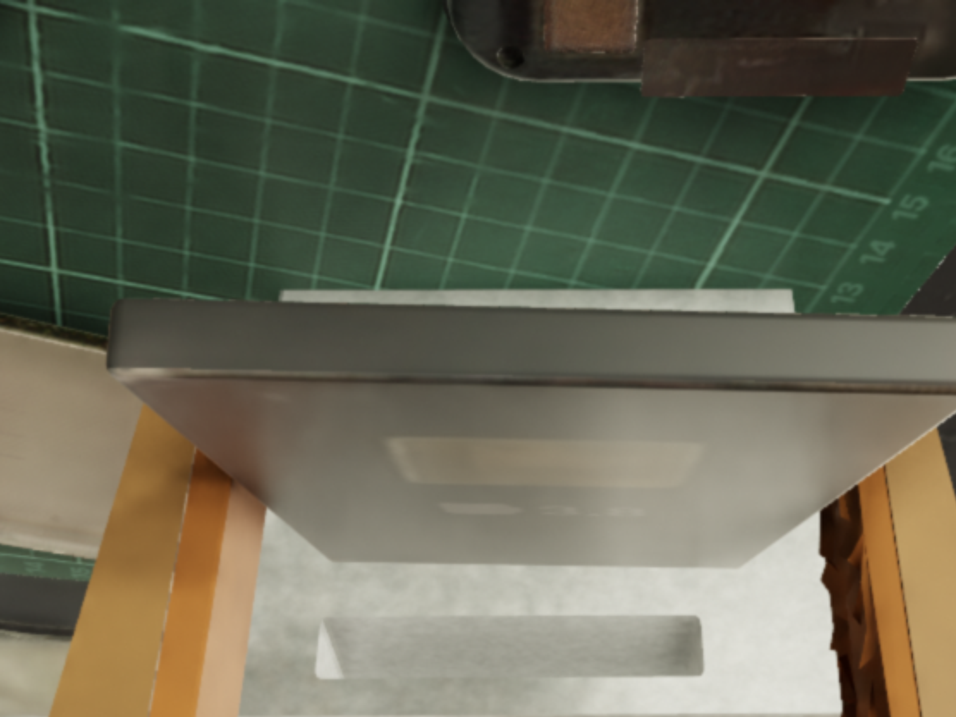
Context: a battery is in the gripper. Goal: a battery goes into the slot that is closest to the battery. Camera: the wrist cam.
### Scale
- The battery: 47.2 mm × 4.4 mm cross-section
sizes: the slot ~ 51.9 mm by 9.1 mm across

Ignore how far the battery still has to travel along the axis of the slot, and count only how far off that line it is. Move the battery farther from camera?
Yes
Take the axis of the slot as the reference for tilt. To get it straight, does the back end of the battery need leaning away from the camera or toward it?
Away from the camera
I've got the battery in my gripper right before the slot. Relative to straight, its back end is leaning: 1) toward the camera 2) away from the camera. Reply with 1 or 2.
1
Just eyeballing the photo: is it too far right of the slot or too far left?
It's too far right.
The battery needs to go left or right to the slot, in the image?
Left
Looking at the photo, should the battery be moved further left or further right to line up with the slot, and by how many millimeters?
Further left, 3.7 mm
